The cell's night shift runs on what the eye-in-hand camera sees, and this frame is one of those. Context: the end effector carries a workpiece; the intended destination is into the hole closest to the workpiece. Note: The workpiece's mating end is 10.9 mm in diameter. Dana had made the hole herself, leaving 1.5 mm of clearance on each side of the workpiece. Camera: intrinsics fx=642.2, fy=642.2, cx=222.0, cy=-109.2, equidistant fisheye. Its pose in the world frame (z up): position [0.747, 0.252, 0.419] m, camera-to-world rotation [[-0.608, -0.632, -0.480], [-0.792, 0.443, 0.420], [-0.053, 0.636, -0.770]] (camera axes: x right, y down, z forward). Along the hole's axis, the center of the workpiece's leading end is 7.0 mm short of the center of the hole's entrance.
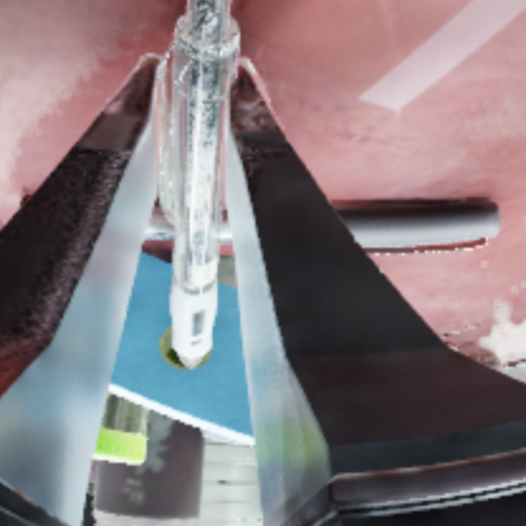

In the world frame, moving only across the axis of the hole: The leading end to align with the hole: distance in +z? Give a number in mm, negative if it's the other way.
-7.0
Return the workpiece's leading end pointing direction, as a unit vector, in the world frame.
[-0.75, 0.62, 0.23]
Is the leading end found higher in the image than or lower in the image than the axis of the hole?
lower
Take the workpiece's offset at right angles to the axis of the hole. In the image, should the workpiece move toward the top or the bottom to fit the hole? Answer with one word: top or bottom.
top
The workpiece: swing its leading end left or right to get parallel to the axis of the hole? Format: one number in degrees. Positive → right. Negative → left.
-0.7
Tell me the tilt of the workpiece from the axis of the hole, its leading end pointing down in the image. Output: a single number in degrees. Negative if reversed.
13.5
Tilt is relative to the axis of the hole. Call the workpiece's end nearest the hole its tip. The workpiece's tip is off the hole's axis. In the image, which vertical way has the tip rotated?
Down
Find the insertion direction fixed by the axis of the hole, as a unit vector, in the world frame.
[-0.75, 0.66, 0.00]
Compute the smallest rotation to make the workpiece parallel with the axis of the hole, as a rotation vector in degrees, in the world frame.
[-9, -10, -1]
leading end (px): [190, 364]
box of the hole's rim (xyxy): [163, 325, 208, 366]
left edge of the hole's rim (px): [163, 345]
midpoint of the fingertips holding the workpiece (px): [197, 88]
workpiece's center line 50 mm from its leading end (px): [193, 291]
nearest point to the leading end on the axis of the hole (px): [186, 342]
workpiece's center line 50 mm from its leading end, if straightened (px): [195, 335]
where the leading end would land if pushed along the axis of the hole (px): [190, 367]
